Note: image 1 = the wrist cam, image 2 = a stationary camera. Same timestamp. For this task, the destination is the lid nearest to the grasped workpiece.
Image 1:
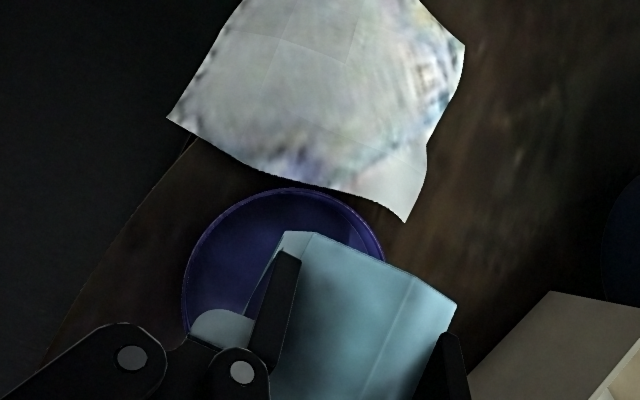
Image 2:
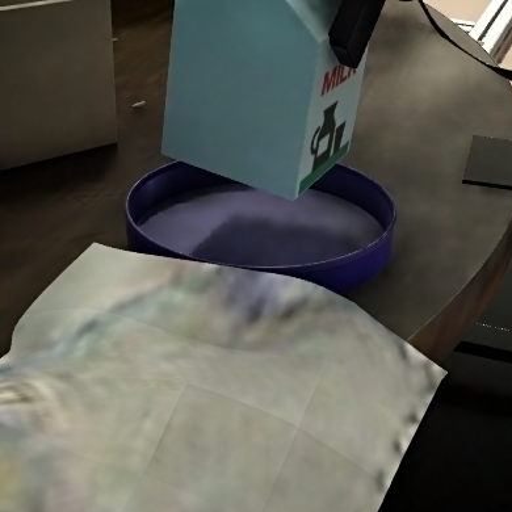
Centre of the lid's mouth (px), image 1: (294, 295)
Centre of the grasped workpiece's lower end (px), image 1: (309, 312)
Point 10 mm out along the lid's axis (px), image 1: (300, 299)
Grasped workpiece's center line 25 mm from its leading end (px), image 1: (322, 326)
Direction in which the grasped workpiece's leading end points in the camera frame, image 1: [-0.20, 0.07, 0.98]
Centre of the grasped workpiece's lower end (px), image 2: (259, 153)
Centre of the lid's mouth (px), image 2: (263, 203)
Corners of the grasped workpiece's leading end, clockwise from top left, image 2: (159, 154), (227, 109), (349, 152), (294, 203)
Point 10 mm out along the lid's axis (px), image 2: (264, 177)
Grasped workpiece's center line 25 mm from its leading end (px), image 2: (270, 87)
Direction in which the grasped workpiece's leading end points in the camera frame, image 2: [-0.26, 0.84, 0.48]
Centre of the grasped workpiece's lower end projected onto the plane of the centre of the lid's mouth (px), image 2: (258, 198)
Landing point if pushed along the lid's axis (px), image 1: (297, 304)

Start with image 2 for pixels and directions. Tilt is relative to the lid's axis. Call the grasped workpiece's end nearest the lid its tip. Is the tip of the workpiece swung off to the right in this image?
No.

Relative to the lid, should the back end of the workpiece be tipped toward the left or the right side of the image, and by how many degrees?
Toward the left side, 8 degrees

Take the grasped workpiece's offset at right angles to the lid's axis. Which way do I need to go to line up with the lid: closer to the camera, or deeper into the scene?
Closer to the camera.

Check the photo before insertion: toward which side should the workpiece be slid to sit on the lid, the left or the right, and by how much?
The right, 1.8 mm

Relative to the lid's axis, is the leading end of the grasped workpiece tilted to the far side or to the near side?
Far side

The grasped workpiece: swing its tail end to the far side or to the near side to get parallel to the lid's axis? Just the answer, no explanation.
Far side

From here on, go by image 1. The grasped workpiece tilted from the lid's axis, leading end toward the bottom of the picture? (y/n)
Yes

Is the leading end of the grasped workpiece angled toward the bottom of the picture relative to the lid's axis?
Yes
